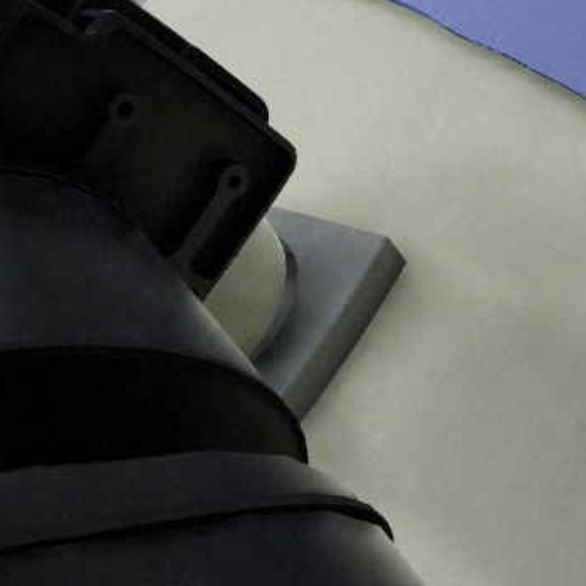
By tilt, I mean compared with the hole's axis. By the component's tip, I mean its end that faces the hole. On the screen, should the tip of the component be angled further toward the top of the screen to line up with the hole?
No
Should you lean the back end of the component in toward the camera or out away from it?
toward
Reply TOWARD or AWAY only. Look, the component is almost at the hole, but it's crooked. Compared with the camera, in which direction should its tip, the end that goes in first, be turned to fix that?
AWAY
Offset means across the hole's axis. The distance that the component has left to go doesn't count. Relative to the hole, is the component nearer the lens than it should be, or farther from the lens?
Nearer
